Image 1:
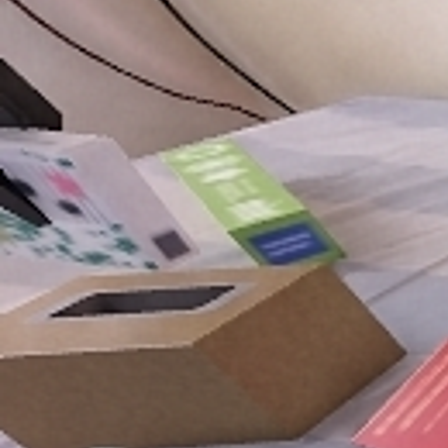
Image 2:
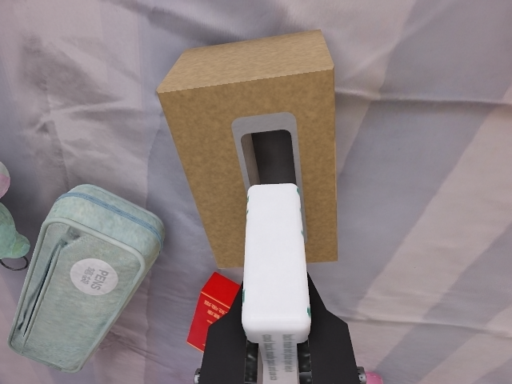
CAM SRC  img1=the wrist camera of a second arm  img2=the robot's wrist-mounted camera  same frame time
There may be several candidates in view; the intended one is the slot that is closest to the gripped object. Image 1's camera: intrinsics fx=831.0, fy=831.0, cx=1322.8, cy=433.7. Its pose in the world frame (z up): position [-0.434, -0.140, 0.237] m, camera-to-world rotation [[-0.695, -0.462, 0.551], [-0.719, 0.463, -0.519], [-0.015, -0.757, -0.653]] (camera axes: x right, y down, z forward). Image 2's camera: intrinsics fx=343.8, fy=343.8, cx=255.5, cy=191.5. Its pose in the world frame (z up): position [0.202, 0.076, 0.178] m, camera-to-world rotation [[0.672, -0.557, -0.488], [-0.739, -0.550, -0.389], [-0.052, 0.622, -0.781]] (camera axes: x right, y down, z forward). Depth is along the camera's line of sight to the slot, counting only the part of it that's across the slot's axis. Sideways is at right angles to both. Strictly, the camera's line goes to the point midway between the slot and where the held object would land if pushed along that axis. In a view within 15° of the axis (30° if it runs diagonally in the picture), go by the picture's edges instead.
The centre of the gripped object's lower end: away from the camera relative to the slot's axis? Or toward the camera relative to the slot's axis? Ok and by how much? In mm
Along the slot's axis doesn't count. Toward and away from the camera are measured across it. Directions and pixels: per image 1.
toward, 3 mm
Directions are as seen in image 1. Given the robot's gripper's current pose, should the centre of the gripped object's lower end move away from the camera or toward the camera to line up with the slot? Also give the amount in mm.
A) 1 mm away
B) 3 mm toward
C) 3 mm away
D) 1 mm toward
C
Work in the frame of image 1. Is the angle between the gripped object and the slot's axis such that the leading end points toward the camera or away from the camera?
away
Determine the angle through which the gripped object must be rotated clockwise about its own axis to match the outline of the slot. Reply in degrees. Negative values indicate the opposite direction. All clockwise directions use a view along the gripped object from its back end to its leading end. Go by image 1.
-5
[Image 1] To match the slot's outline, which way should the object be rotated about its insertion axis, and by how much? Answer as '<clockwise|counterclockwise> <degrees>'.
counterclockwise 5
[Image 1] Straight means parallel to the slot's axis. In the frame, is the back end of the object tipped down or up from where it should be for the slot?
up
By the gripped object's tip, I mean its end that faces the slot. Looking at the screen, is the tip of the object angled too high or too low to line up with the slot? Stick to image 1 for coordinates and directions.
Too low
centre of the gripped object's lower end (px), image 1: (108, 256)
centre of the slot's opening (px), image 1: (143, 301)
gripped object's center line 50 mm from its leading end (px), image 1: (3, 135)
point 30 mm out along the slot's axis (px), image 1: (73, 236)
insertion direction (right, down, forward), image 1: [0.02, 0.76, 0.65]
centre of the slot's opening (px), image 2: (274, 190)
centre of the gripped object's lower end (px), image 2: (276, 229)
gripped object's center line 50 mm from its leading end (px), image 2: (279, 361)
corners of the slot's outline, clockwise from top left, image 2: (239, 134), (290, 128), (302, 235), (261, 238)
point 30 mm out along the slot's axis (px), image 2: (273, 239)
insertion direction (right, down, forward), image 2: [0.05, -0.62, 0.78]
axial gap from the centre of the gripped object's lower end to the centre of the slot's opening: 21 mm
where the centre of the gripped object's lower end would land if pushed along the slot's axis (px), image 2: (276, 197)
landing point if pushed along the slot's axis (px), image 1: (155, 300)
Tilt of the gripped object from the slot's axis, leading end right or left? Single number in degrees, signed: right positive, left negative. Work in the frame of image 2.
-2
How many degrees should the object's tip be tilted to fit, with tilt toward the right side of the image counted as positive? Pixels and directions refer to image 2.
2°
